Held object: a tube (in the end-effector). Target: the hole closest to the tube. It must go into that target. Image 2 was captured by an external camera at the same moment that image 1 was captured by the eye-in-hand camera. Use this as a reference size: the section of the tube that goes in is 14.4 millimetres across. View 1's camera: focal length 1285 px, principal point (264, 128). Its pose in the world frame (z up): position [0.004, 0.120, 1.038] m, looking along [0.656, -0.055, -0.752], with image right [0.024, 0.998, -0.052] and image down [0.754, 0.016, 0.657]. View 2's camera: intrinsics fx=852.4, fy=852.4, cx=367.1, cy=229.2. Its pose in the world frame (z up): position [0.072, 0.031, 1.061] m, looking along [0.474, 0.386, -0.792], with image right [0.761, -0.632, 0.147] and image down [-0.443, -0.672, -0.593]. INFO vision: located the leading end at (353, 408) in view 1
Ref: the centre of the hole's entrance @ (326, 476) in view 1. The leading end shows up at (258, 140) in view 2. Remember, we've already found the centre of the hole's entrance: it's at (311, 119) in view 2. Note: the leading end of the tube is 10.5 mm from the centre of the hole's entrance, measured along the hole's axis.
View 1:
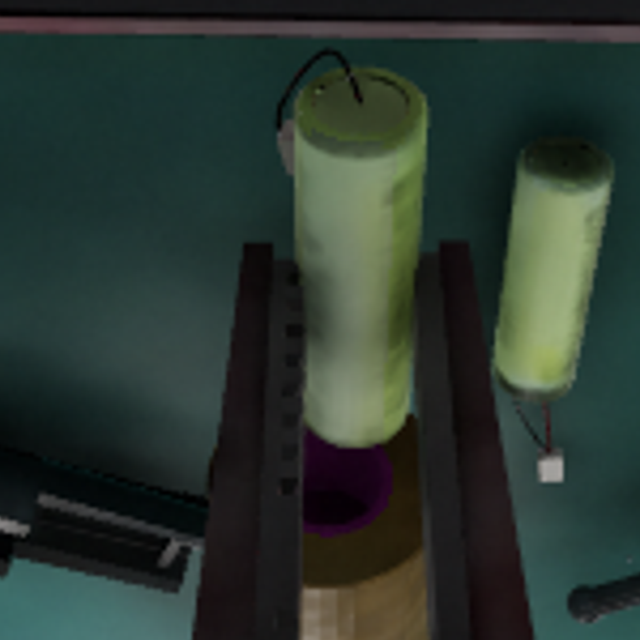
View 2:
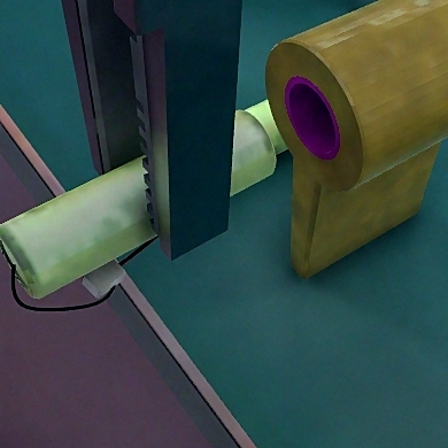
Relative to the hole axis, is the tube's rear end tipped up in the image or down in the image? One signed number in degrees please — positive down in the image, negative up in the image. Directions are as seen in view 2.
1
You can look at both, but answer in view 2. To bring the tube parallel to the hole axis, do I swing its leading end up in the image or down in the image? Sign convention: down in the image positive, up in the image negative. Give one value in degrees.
1
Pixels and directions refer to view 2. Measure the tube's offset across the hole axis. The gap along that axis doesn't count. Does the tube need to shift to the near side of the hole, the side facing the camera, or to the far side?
near
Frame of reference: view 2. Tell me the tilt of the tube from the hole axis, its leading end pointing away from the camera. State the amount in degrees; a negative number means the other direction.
-1
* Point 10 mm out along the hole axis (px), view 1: (327, 432)
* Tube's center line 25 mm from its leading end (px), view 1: (356, 276)
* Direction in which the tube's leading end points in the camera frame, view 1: [0.03, 0.77, 0.63]
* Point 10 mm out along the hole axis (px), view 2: (271, 138)
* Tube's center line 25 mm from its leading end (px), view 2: (149, 196)
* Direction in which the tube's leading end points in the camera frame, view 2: [0.76, -0.46, 0.45]
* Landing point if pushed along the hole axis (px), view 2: (300, 120)
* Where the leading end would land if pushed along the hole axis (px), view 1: (352, 454)
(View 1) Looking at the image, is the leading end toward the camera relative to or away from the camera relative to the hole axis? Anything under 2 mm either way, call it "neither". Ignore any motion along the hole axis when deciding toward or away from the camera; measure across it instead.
Away
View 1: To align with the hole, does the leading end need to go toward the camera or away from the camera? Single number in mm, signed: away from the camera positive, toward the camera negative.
-3.6
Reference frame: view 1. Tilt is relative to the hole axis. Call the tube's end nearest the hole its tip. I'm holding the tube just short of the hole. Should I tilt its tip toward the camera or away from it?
Away from the camera.
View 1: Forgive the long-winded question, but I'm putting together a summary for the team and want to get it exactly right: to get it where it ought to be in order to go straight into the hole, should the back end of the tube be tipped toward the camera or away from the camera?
Toward
